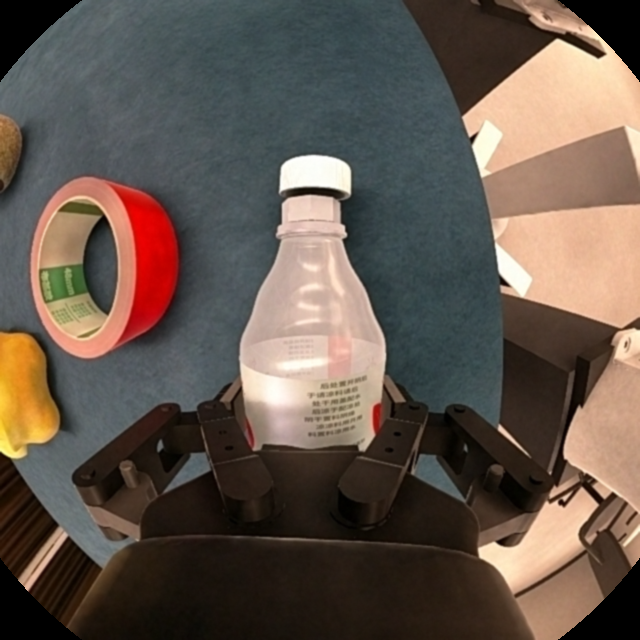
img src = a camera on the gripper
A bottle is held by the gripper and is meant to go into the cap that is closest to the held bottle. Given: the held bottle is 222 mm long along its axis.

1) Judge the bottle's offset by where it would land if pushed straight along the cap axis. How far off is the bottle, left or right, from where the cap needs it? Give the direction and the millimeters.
1.6 mm left

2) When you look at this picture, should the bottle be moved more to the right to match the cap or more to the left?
right

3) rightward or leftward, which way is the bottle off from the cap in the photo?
leftward

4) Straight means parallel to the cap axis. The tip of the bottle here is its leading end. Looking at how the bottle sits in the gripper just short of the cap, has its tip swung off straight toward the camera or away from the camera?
Its tip has swung 4° away from the camera.

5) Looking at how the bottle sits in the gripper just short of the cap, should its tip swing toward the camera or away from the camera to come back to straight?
Its tip should swing 4° toward the camera.

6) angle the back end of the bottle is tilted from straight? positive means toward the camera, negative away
+4°

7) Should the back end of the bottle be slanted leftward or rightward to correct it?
It should be slanted leftward.

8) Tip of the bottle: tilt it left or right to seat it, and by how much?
Right by 2°
